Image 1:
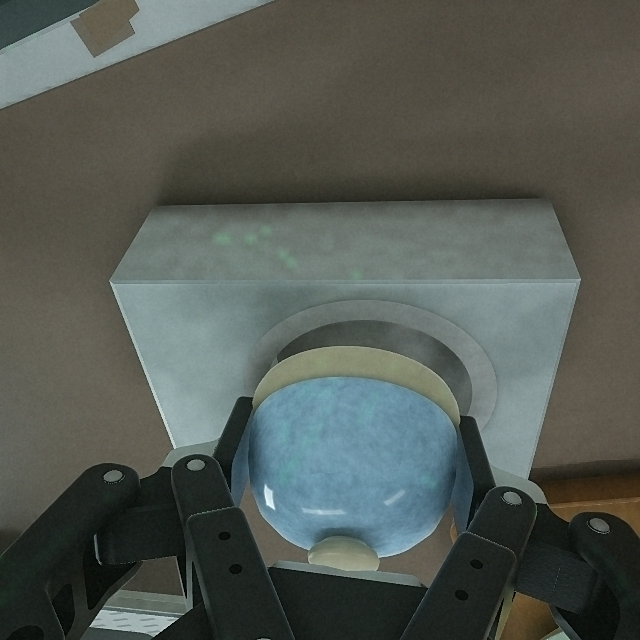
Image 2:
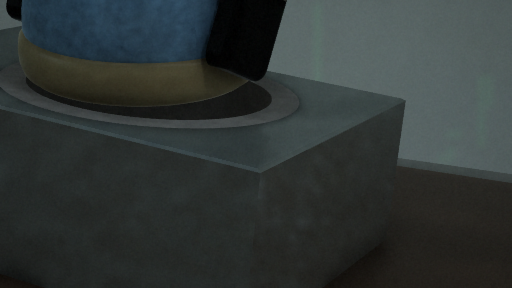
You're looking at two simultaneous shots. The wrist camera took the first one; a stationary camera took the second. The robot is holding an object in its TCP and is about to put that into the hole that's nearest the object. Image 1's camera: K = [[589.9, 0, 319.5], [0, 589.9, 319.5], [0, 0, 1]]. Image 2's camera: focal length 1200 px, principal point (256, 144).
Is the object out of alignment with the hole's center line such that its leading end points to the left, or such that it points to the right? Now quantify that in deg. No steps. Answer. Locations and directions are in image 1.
1° right
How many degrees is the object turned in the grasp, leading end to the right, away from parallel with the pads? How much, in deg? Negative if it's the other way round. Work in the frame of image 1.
0
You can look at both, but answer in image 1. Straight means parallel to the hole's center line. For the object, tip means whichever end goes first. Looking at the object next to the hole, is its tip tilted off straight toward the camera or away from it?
Its tip is tilted off toward the camera.
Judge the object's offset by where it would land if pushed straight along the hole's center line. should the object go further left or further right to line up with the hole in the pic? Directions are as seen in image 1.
further right
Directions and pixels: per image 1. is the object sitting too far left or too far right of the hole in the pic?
too far left
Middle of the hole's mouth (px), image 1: (367, 397)
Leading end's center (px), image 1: (355, 405)
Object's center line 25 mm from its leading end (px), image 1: (349, 476)
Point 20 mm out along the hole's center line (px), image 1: (365, 447)
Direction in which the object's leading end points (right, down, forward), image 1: [0.10, -0.74, 0.66]
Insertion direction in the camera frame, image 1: [0.10, -0.66, 0.75]
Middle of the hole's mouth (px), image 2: (150, 86)
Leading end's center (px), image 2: (140, 69)
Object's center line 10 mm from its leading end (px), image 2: (140, 34)
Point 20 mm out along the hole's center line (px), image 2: (156, 14)
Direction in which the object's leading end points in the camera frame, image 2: [-0.03, 0.93, 0.37]
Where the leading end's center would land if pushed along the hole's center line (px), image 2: (139, 83)
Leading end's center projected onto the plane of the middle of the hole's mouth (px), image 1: (356, 395)
